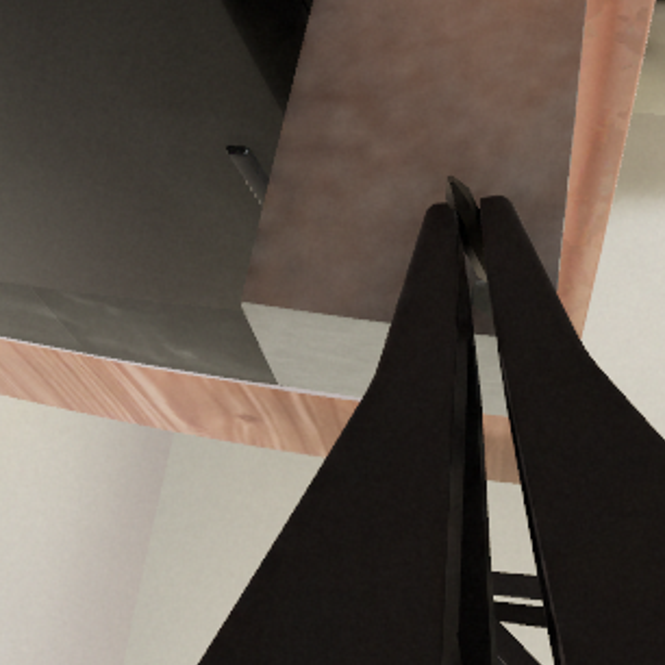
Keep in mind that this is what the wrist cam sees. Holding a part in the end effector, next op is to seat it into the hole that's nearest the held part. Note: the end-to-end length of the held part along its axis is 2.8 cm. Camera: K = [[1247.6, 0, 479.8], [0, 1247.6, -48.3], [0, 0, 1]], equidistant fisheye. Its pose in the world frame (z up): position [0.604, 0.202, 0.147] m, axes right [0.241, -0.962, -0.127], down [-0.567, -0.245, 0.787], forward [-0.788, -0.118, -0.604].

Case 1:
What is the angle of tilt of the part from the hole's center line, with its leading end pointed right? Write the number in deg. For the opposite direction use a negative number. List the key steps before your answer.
Leading end at [493, 269]
20 mm back along its center line: [464, 208]
If it were straight, that would be at [495, 203]
The difference has a component of 31.0 px left
At about 8.62 px/mm, that's 31.0 / 8.62 = 3.6 mm
Its rear end leans asin(3.6 / 20) = 10° that way, so its leading end points right
=> 10

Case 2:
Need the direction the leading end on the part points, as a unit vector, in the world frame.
[-0.91, -0.41, -0.05]

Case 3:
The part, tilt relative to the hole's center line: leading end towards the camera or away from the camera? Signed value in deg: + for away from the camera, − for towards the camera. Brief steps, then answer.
Leading end at [493, 269]
20 mm back along its center line: [464, 208]
If it were straight, that would be at [495, 203]
The difference has a component of 4.4 px towards the camera
At about 7.7 px/mm, that's 4.4 / 7.7 = 0.6 mm
Its rear end leans asin(0.6 / 20) = 2° that way, so its leading end points away from the camera
=> 2

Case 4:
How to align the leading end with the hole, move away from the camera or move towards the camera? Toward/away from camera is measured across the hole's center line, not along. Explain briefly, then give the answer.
Leading end at [493, 269], hole at [492, 295]
Gap along the axis ≈ 17.9 mm
Pushed straight in, it lands at [492, 318]
Its miss has a component of 22.5 px towards the camera
Scale that way ≈ 6.42 px/mm
Offset = 22.5 / 6.42 = 3.5 mm
=> away

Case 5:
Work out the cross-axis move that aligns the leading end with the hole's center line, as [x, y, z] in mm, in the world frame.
[-0.1, 0.4, -3.5]

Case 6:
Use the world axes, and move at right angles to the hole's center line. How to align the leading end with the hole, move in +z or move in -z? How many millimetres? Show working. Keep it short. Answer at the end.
Move right ≈ -0.1 mm, along [0.24, -0.97, -0.10]
Move away from the camera ≈ 3.5 mm, along [-0.02, 0.10, -0.99]
z: -0.1 × -0.1 + 3.5 × -0.99 = -3.5 mm
=> -z, 3.5 mm

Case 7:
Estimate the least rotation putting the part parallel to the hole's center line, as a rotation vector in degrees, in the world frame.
[-1, 3, -10]

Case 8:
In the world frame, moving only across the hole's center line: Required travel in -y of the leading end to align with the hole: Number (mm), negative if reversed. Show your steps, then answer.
Move right ≈ -0.1 mm, along [0.24, -0.97, -0.10]
Move away from the camera ≈ 3.5 mm, along [-0.02, 0.10, -0.99]
y: -0.1 × -0.97 + 3.5 × 0.1 = 0.4 mm
=> -0.4

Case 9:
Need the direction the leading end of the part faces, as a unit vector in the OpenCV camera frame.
[0.18, 0.58, 0.79]

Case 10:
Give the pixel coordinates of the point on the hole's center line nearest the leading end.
[493, 245]

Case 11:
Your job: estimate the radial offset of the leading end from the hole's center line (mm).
3.5 mm
